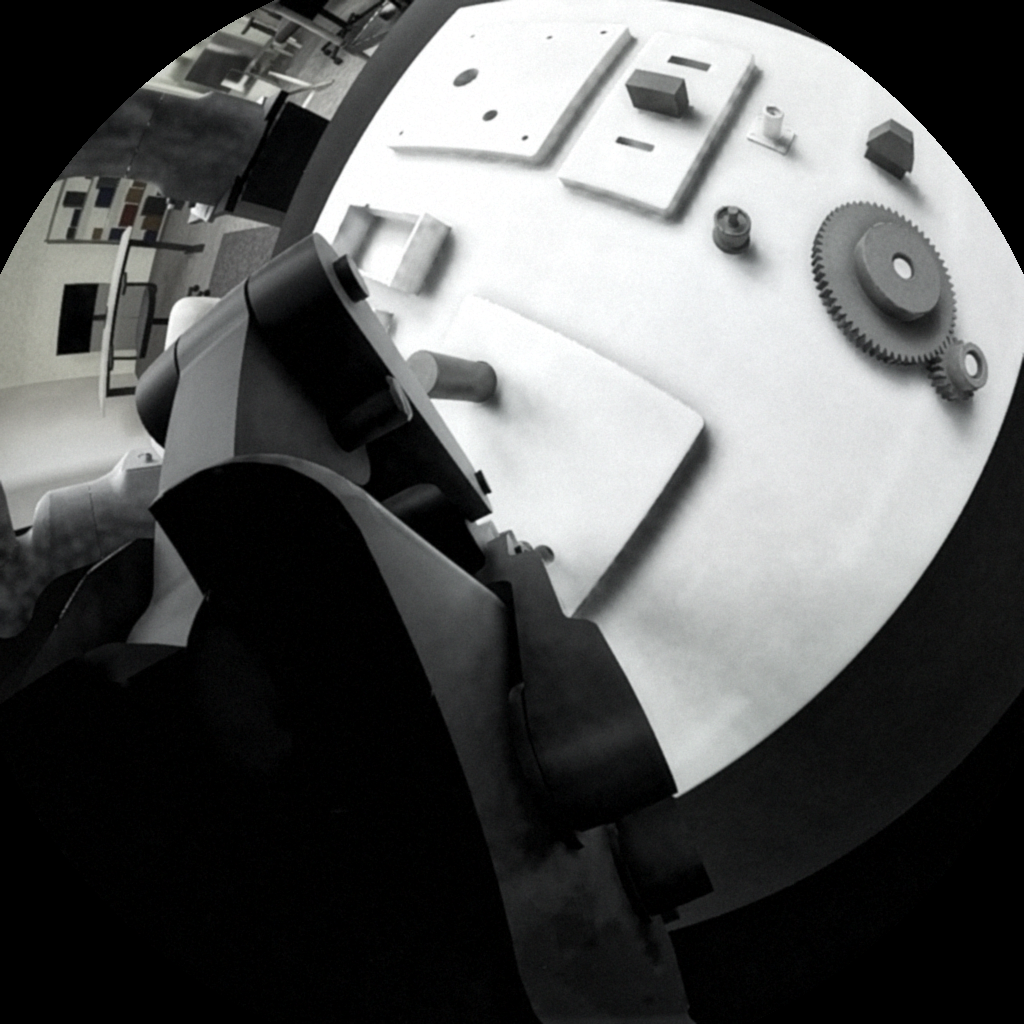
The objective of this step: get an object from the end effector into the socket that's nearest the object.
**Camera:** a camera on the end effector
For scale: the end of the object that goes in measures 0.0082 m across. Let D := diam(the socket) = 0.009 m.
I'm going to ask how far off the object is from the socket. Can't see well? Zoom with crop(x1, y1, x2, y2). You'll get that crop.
crop(460, 500, 560, 600)
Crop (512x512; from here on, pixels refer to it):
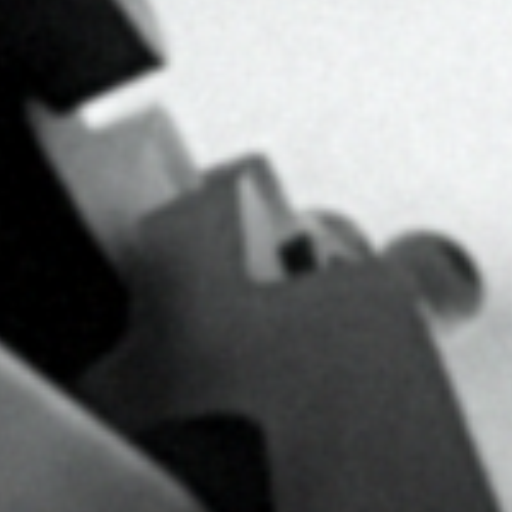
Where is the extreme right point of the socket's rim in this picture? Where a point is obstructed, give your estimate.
(482, 297)
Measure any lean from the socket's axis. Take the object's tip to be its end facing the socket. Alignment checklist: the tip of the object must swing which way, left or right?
right
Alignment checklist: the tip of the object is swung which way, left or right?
left
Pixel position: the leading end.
(324, 257)
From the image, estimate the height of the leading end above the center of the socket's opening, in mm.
7 mm
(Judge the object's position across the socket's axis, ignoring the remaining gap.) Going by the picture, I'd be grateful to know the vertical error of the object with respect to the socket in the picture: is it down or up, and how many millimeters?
Up, 4 mm
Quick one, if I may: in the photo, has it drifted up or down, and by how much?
Up, 4 mm
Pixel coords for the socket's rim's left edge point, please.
(372, 279)
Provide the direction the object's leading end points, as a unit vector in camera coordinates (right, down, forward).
[0.30, -0.27, 0.92]
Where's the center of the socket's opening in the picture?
(426, 288)
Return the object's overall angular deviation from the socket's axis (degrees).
10°
